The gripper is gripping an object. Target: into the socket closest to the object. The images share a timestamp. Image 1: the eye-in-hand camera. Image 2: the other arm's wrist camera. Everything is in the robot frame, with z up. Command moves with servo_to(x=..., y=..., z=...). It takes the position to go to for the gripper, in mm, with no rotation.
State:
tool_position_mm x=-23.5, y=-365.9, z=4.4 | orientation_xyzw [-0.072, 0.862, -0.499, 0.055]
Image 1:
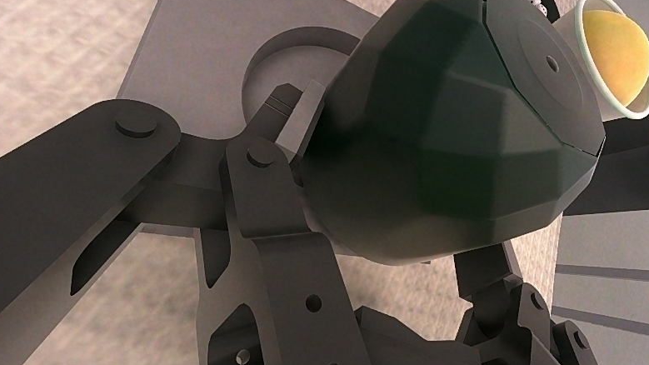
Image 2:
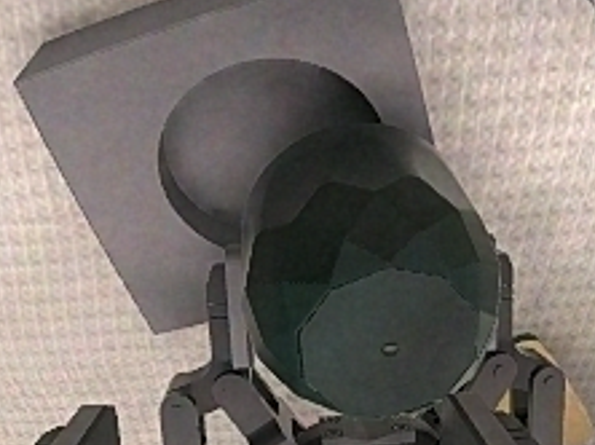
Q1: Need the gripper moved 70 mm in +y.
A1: servo_to(x=-23.5, y=-295.9, z=4.4)
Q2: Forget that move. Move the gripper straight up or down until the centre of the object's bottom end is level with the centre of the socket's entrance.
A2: servo_to(x=-23.5, y=-365.9, z=-9.4)
